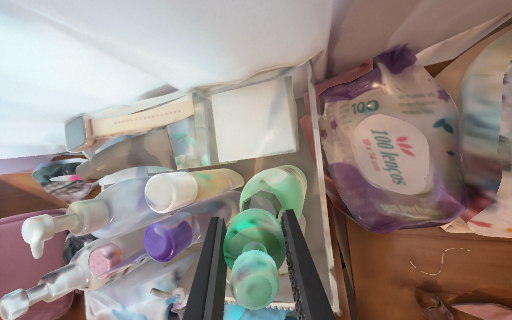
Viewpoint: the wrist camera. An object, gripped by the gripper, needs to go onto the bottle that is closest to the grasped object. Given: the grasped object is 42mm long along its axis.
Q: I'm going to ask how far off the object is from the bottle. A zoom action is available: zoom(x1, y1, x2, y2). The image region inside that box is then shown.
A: zoom(160, 140, 330, 310)
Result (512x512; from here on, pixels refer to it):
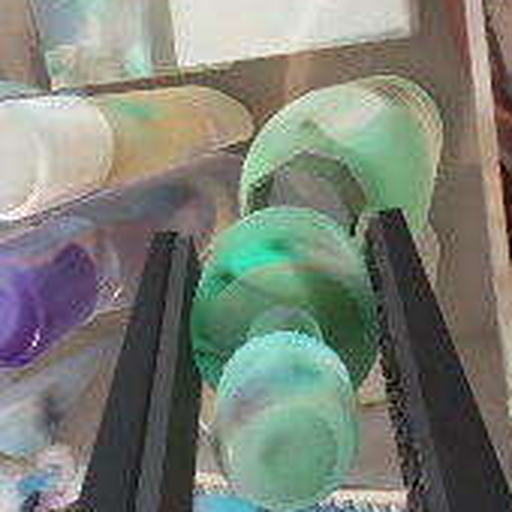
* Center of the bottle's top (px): (298, 223)
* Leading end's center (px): (285, 285)
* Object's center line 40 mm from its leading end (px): (284, 440)
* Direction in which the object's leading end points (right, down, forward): [0.00, -0.11, 0.99]
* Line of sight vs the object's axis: 28 degrees
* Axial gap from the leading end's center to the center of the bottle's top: 13.7 mm
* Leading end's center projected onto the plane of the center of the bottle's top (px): (303, 261)
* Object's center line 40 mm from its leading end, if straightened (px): (194, 403)
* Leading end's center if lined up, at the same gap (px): (279, 242)

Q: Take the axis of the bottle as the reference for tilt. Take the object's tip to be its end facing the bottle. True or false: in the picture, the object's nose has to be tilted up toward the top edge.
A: False

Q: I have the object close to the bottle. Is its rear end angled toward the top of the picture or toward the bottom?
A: Bottom

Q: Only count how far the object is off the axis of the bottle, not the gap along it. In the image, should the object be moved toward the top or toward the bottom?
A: Top

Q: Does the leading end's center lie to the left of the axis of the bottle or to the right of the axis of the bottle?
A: Right

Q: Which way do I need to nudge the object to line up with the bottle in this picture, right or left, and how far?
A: Left, 1.4 mm
